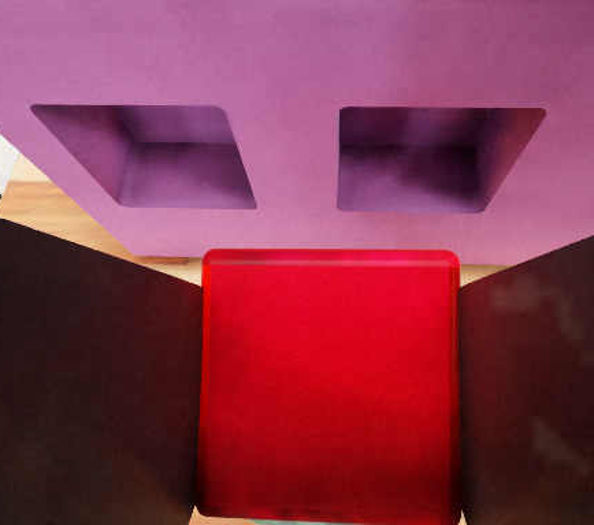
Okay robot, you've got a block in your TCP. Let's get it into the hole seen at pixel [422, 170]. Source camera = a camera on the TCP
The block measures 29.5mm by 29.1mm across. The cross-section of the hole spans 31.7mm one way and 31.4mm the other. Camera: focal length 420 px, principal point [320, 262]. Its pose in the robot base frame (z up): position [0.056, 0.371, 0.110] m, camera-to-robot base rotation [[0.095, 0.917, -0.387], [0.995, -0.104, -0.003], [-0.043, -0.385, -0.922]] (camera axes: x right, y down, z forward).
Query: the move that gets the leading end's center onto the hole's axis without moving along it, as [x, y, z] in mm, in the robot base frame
[2.1, 15.5, -9.7]
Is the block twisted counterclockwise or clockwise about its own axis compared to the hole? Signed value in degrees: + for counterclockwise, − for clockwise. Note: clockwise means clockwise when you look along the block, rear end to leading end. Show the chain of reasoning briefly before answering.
Across its leading end, its midline runs from [233, 256] to [435, 257]
Matched to the hole, that would run from [232, 255] to [434, 257]
So it's rolled about 1° counterclockwise
So: 1
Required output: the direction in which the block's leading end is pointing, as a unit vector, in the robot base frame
[-0.94, 0.12, 0.33]
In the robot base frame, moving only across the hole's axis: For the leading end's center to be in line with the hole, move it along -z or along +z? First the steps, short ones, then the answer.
Move right ≈ 14.6 mm, along [0.14, 0.99, 0.10]
Move farther from the camera ≈ 11.2 mm, along [0.01, 0.10, -0.99]
z: 14.6 × 0.1 + 11.2 × -0.99 = -9.6 mm
So: -z
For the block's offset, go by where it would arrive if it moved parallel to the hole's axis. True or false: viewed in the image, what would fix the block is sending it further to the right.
True
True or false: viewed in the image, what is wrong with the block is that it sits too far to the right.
False
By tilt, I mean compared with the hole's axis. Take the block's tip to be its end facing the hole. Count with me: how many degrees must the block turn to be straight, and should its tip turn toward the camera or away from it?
19 degrees, away from the camera.
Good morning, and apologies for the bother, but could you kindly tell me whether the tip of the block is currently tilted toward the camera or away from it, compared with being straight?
Toward
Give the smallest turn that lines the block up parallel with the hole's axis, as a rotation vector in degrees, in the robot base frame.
[-3, -19, -1]
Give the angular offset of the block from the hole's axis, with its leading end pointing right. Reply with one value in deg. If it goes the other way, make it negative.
1
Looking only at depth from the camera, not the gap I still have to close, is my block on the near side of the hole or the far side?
It's on the near side.
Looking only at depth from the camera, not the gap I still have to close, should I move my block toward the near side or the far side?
Toward the far side.
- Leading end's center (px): [332, 256]
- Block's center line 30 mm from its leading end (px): [330, 470]
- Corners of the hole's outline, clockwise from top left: [337, 106], [551, 108], [481, 214], [336, 211]
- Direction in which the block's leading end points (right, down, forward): [0.01, -1.00, 0.06]
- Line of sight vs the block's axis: 86°
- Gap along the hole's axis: 21.9 mm
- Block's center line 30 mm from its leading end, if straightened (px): [325, 492]
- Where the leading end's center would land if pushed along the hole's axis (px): [336, 134]
